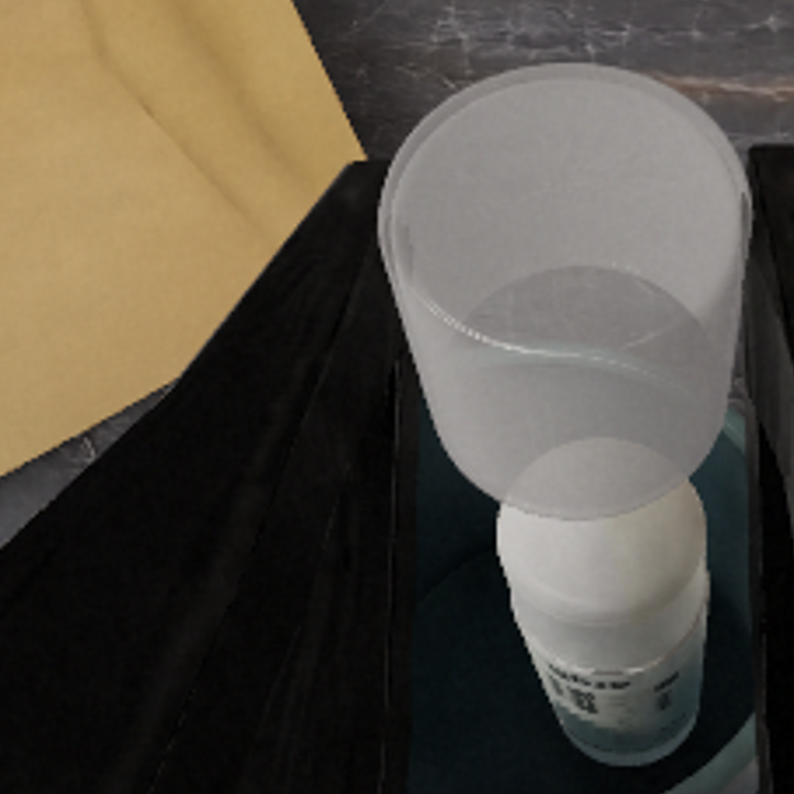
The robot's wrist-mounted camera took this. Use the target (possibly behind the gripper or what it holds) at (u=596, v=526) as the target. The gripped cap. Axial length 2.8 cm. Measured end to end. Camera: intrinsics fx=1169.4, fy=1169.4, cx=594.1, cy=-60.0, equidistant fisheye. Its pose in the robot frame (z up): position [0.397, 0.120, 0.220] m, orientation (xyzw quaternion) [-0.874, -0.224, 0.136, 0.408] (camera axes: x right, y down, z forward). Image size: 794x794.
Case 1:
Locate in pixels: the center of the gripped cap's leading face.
(578, 383)
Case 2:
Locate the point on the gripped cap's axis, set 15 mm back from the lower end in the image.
(571, 294)
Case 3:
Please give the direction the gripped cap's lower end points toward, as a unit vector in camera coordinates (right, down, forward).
[0.03, 0.75, 0.66]
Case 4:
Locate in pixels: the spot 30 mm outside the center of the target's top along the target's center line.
(577, 397)
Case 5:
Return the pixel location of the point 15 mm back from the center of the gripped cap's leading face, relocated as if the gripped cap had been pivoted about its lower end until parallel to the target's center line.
(565, 287)
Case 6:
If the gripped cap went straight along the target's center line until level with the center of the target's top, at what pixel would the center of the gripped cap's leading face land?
(598, 522)
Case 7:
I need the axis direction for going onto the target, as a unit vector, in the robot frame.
[0.00, 0.00, -1.00]
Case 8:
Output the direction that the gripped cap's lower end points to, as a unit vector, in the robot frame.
[-0.05, 0.02, -1.00]
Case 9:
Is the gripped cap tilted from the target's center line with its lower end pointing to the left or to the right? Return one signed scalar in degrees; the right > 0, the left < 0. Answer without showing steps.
-1.4
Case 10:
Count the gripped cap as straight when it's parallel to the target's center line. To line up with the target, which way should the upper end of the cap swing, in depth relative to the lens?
Away from the lens
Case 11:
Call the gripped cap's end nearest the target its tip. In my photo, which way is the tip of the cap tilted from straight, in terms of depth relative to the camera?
Away from the camera
